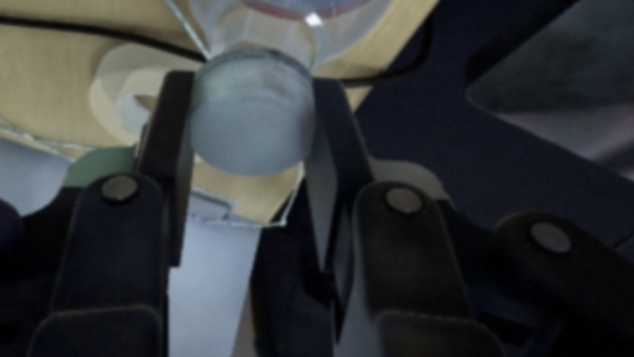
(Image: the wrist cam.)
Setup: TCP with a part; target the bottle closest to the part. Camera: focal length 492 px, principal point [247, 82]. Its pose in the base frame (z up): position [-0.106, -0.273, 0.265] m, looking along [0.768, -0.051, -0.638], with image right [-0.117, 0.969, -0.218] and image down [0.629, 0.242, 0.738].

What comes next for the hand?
Swing the part's back end 11° left and 9° away from the camera, pivoting on its leading end. Move the part 3.3 mm towards the camera. Then guide it straight on.
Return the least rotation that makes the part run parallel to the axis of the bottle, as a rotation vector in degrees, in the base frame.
[12, 9, 0]
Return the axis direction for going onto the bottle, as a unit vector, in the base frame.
[0.00, 0.00, -1.00]
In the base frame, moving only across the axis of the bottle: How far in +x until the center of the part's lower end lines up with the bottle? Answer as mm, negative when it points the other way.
-3.3
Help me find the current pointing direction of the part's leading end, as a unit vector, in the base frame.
[0.15, -0.20, -0.97]
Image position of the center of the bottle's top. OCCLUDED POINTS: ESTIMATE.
[256, 73]
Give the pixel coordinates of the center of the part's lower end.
[252, 97]
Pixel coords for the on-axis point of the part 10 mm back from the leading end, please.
[253, 129]
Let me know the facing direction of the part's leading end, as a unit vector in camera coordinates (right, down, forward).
[0.00, -0.67, 0.74]
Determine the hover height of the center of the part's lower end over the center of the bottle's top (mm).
4.2 mm
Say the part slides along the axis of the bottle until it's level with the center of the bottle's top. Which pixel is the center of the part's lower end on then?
[256, 83]
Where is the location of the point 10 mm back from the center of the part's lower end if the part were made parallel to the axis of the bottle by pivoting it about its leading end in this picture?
[242, 132]
